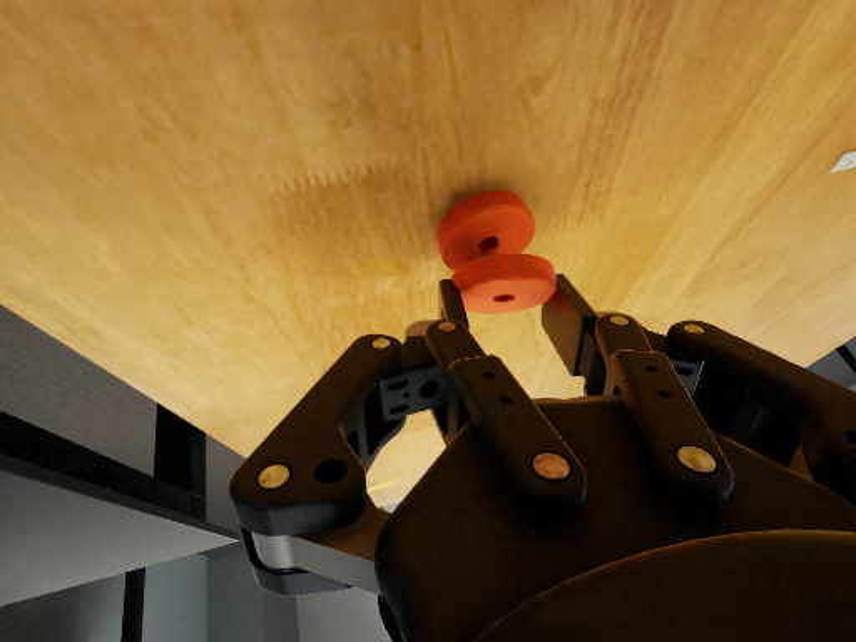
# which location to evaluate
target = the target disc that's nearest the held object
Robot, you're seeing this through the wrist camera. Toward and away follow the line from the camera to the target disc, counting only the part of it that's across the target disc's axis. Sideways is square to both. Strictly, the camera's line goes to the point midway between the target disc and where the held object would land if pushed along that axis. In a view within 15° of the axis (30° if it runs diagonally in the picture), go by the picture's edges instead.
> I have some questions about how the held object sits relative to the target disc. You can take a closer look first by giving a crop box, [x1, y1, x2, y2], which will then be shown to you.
[410, 120, 620, 330]
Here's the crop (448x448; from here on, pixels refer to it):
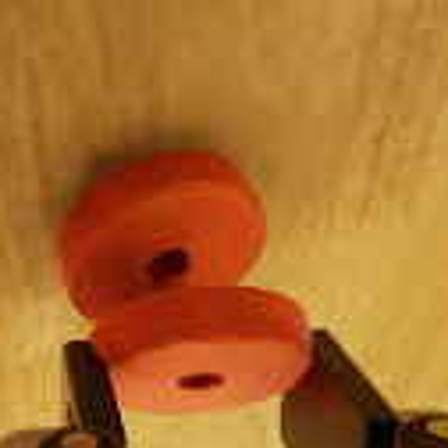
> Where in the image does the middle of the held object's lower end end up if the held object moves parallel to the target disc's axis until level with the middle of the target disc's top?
(170, 272)
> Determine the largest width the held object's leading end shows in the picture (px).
221
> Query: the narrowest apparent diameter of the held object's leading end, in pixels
83
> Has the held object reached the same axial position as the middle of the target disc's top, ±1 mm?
no
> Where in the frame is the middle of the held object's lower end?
(195, 329)
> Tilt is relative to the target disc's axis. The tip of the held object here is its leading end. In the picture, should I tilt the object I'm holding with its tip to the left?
Yes
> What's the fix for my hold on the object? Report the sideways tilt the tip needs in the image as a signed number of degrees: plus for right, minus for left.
-16°
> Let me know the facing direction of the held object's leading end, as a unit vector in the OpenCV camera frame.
[-0.05, -0.96, 0.29]
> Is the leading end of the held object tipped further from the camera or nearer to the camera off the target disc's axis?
nearer
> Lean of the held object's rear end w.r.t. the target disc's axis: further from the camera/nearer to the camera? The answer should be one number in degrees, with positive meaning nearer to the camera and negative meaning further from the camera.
-9
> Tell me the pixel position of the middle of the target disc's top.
(169, 265)
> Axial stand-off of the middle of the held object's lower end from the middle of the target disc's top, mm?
13.2 mm
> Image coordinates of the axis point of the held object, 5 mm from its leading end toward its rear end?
(197, 357)
